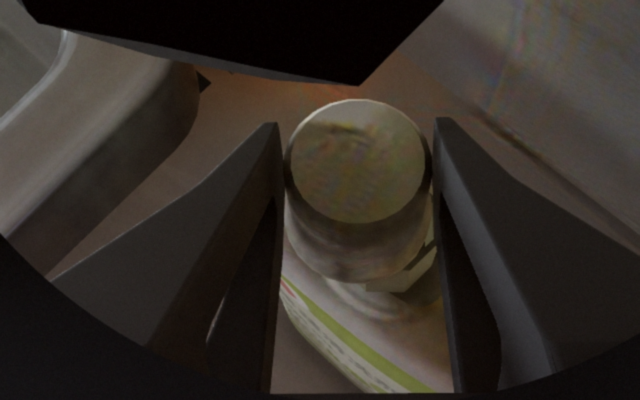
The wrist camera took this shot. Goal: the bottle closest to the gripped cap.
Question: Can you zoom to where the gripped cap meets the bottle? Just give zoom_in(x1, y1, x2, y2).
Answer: zoom_in(170, 70, 500, 400)
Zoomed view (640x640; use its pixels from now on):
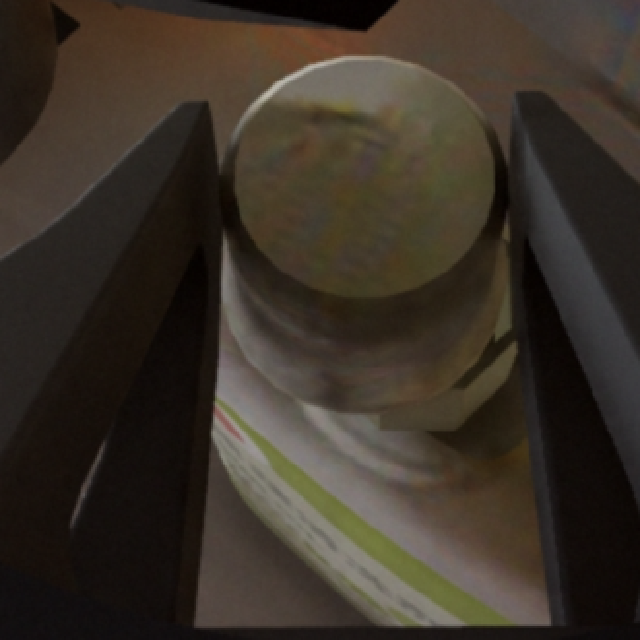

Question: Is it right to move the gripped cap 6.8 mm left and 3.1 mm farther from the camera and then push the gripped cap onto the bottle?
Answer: Not yet. That move goes the wrong way. Move the gripped cap 6.8 mm right and 3.1 mm farther from the camera. Then slide it straight on.

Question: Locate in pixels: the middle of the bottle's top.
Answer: (423, 291)

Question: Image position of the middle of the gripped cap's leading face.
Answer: (361, 277)

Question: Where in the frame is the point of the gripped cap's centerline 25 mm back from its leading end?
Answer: (363, 181)

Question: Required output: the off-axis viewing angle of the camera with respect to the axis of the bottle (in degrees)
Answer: 19 deg

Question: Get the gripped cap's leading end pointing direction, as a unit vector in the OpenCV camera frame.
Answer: [0.04, 0.36, 0.93]

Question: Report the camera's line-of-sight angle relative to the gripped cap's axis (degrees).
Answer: 20 deg

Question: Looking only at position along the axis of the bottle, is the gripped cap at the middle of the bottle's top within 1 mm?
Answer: No

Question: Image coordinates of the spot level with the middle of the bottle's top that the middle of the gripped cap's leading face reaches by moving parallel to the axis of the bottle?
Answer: (362, 313)

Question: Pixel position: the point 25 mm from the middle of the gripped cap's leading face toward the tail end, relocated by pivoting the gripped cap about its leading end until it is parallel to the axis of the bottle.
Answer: (360, 184)

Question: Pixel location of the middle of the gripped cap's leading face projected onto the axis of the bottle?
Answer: (427, 253)

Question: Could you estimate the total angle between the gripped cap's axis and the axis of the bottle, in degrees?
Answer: 1 deg
